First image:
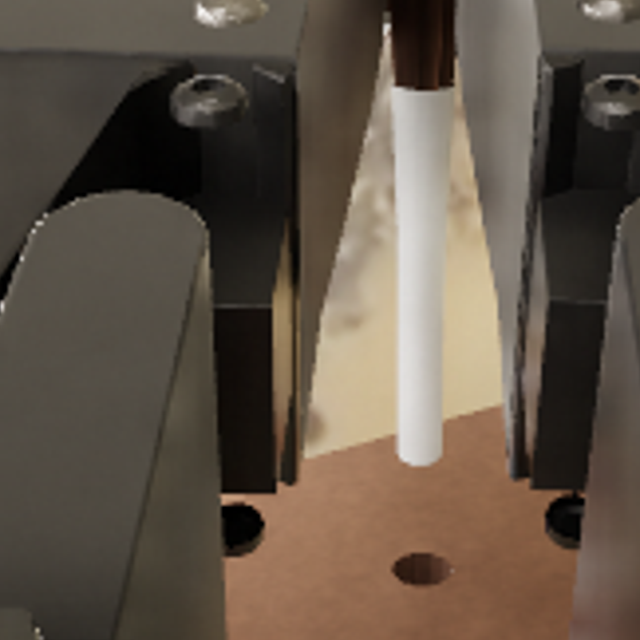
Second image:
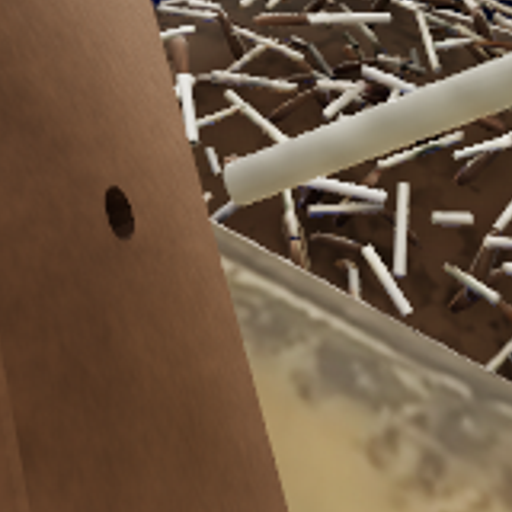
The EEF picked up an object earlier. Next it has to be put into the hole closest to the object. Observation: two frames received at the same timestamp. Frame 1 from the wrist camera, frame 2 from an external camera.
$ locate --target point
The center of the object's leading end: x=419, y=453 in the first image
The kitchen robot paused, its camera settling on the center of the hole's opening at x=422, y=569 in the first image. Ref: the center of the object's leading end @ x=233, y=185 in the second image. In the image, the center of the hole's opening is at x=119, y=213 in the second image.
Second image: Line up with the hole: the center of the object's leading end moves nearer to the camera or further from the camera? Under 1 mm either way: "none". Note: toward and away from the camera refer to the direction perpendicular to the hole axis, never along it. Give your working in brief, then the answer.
The second image: leading end at x=233, y=185, hole at x=119, y=213
The first image: leading end at x=419, y=453, hole at x=422, y=569
Let g be the gap along the axis, d the offset away from the second image's camera, and s the offset downward in the second image
s ≈ 1.2 mm
In the second image it looks 11.9 mm out along the axis: 0.9 g + 0.44 d = 11.9
In the first image it looks -0.4 mm across the axis (right is positive): -0.65 d + 0.76 s = -0.4
Solving: g = 12.2 mm, d = 2.0 mm
So: nearer
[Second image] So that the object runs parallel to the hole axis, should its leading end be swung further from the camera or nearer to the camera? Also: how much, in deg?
nearer, 2 deg
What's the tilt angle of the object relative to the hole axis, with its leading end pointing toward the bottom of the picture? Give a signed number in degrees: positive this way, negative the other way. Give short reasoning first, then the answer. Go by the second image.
Leading end at x=233, y=185
20 mm back along its center line: x=413, y=117
If it were straight, that would be at x=415, y=121
The difference has a component of 5.3 px toward the top of the picture
At about 10.28 px/mm, that's 5.3 / 10.28 = 0.5 mm
Its tail end leans asin(0.5 / 20) = 1° that way, so its leading end points toward the bottom of the picture
So: 1
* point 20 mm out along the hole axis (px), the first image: x=424, y=398
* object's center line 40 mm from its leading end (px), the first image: x=422, y=84
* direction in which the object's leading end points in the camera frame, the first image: [0.00, 0.93, 0.37]
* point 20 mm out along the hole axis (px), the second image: x=291, y=152
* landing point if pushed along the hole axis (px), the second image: x=131, y=221
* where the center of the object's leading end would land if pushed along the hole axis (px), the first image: x=419, y=556
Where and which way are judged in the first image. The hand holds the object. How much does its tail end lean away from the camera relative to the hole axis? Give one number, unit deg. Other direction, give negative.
-2
